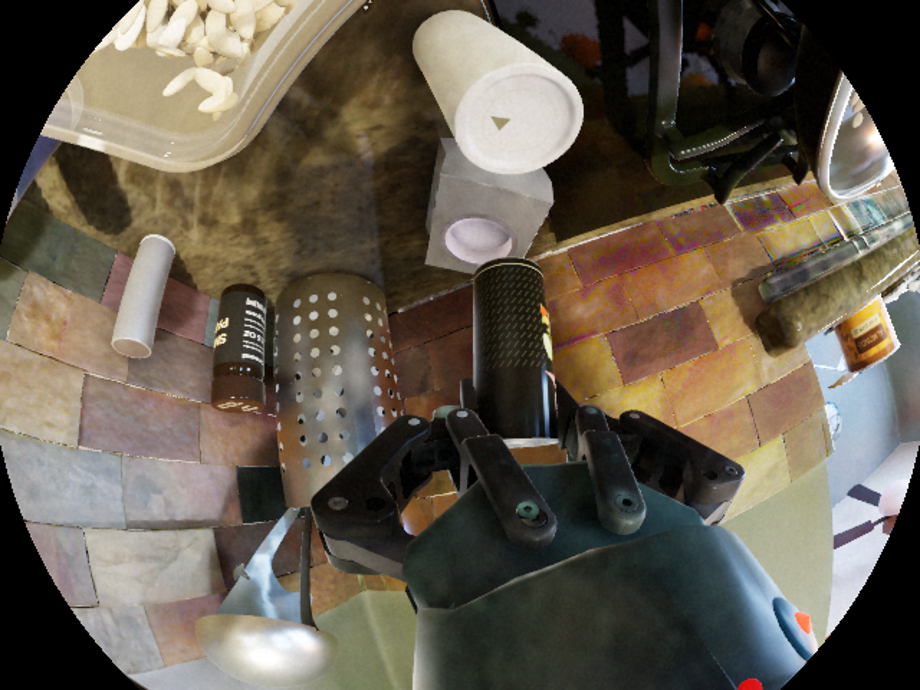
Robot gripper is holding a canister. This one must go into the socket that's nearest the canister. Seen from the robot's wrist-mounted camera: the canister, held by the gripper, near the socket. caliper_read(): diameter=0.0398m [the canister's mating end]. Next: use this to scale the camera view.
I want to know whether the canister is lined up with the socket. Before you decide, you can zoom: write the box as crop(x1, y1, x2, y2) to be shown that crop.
crop(300, 80, 710, 490)
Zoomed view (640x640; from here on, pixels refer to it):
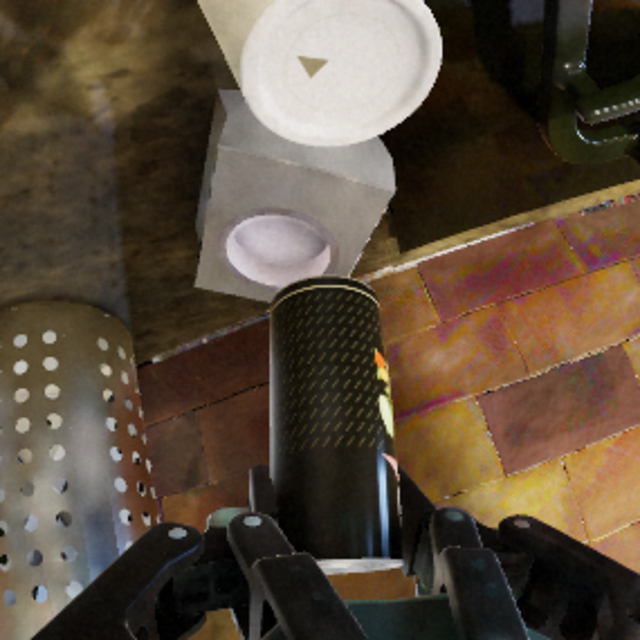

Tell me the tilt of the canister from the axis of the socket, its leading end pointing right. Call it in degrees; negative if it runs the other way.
-7

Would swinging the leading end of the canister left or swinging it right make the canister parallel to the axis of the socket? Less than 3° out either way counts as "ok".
right

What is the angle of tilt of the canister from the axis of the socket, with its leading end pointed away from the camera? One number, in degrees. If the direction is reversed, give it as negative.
-4

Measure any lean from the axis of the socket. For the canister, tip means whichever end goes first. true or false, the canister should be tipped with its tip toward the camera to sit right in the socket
false

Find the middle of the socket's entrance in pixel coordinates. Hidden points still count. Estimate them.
(277, 253)

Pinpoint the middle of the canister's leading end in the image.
(324, 306)

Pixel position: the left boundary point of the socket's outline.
(226, 249)

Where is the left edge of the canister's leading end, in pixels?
(269, 307)

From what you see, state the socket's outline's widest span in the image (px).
104 px

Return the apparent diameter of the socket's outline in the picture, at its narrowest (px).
71 px

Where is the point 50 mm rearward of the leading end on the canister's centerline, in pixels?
(334, 438)

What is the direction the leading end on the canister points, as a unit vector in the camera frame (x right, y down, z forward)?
[0.00, -0.93, 0.37]

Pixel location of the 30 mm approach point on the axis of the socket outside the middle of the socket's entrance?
(270, 314)

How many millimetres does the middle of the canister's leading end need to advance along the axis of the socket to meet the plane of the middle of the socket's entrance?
23 mm

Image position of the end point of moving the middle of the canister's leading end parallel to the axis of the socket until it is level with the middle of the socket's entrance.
(327, 260)

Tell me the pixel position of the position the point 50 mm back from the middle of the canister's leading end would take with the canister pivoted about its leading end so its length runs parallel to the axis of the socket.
(316, 433)

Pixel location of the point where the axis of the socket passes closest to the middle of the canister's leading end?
(271, 299)

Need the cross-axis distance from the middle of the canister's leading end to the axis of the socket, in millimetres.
19 mm
